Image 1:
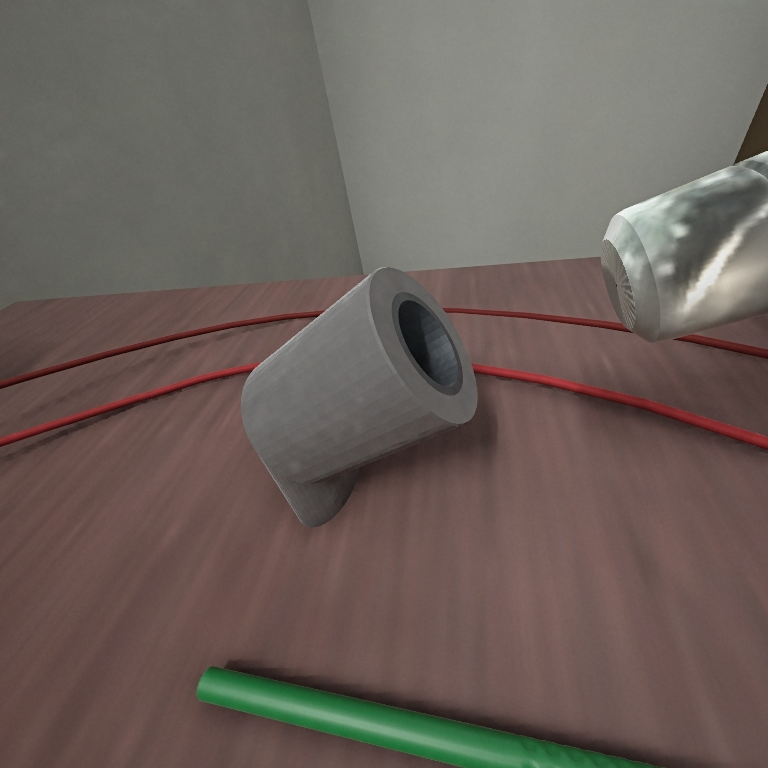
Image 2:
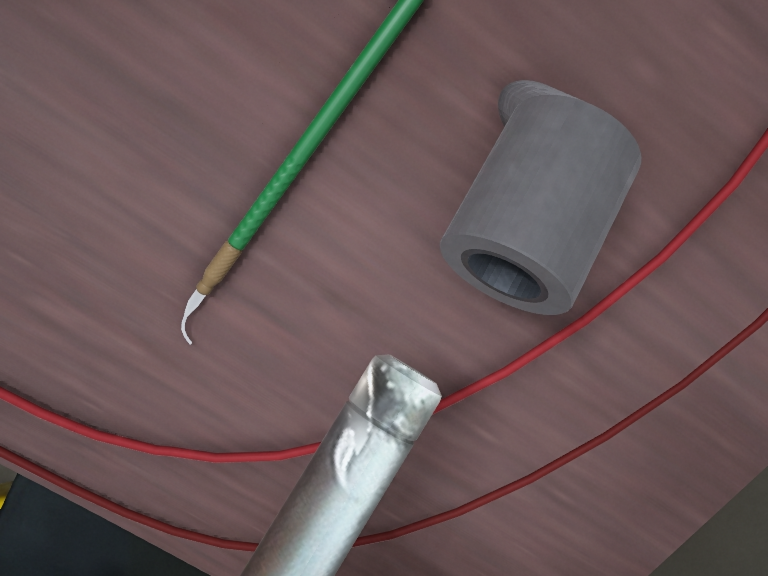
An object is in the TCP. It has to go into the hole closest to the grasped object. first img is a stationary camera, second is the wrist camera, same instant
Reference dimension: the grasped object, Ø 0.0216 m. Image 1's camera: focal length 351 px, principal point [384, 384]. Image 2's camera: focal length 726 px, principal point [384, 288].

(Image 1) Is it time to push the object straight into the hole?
Not yet. Tilt the object's tail end 10.9 degrees up in the image and 9.2 degrees toward the camera, pivoting on its leading end. Shift the object 0.77 cm up in the image and 0.67 cm away from the camera. Then guide it straight in.
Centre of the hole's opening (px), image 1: [430, 342]
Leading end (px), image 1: [616, 285]
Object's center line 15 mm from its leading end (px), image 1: [733, 246]
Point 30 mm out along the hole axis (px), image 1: [557, 267]
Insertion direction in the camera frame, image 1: [-0.73, 0.41, 0.55]
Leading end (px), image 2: [412, 368]
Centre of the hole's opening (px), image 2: [503, 276]
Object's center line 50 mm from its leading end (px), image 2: [316, 527]
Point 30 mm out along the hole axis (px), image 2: [456, 367]
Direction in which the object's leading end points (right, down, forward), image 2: [0.52, -0.85, 0.03]
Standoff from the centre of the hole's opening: 3.63 cm
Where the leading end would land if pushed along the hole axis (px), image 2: [472, 259]
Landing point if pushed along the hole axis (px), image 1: [435, 378]
